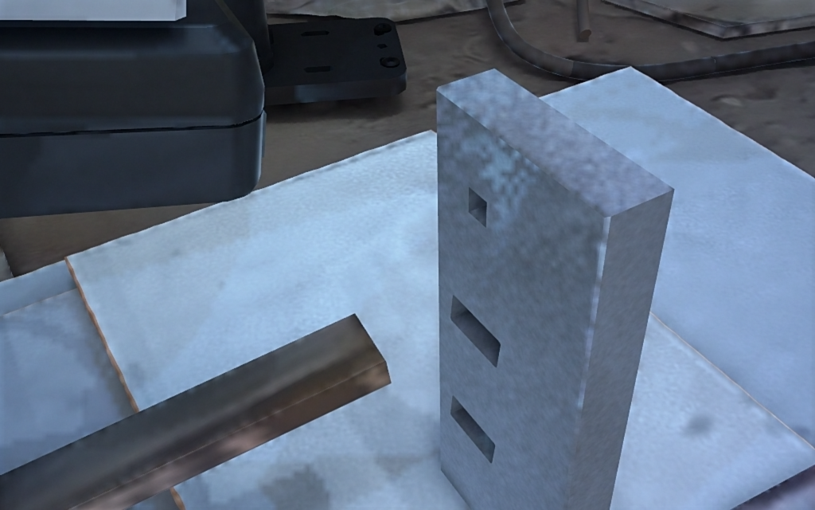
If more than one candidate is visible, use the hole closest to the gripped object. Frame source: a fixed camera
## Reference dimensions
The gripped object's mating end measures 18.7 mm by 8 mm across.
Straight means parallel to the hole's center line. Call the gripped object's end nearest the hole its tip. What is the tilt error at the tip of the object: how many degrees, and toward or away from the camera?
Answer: 13° toward the camera
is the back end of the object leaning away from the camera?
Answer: yes
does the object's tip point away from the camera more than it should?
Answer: no
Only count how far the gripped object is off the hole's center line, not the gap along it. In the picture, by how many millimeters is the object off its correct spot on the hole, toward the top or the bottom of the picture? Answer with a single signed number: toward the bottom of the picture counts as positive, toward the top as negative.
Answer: -5.7 mm
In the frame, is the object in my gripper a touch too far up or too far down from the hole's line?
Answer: up
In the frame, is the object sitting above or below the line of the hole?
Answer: Above
